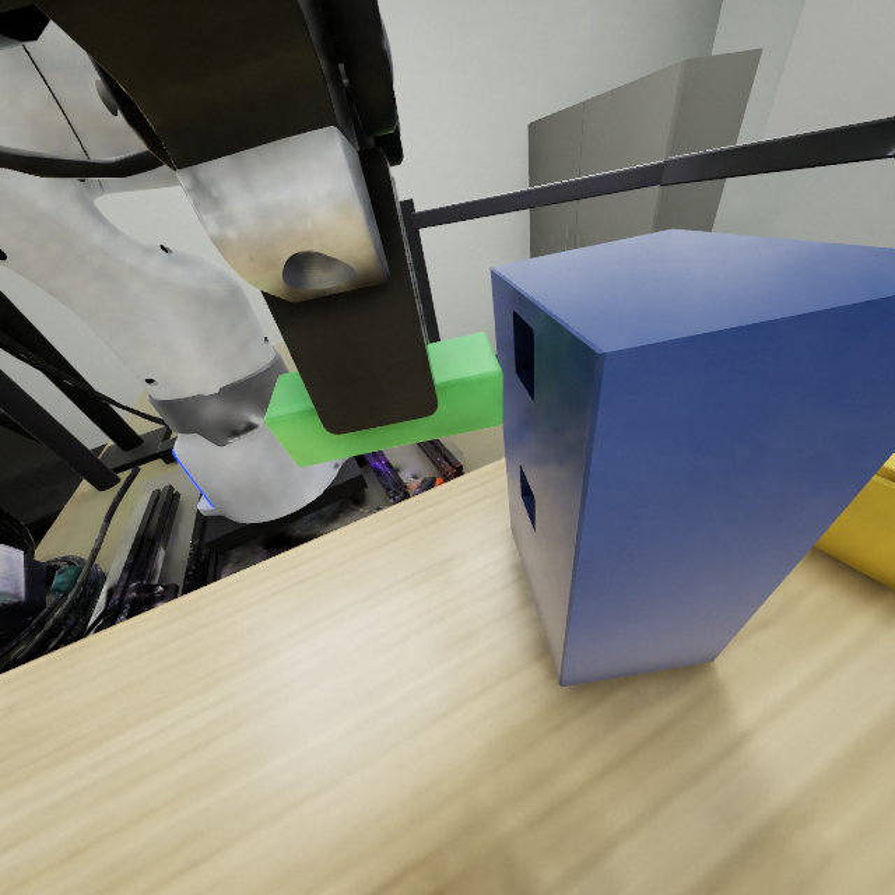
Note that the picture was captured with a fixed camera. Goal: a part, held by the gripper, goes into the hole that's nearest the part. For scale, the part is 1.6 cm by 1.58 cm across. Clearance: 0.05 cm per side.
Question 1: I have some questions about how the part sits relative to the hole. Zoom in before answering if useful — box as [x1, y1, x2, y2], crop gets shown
[220, 200, 580, 560]
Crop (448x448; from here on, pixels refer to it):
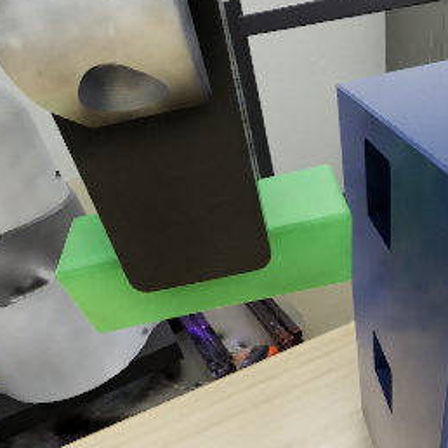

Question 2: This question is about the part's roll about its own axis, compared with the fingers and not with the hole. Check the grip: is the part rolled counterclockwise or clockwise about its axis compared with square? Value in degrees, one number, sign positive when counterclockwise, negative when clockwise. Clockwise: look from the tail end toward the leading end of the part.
-14

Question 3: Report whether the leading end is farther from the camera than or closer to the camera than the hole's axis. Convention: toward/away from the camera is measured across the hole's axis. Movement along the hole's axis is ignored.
Closer

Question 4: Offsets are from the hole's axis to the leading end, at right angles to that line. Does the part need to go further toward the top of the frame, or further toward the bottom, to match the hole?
Further toward the top

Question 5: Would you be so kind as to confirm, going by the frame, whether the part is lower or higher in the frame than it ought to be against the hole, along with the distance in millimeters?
Lower, 4.1 mm

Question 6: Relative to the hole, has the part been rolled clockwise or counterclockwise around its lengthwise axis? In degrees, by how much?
Clockwise, 13 degrees

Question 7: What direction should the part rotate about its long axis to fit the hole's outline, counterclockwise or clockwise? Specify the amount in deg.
Counterclockwise, 13 degrees
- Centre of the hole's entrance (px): x=377, y=192
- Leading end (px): x=342, y=222
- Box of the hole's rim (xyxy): [363, 135, 391, 252]
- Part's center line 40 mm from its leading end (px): x=129, y=266
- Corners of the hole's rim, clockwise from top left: x=363, y=135, x=390, y=162, x=391, y=252, x=367, y=215
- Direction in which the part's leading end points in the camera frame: [0.98, -0.19, -0.03]
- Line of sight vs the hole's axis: 76 degrees
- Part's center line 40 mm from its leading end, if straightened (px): x=128, y=265
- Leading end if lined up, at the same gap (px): x=335, y=201
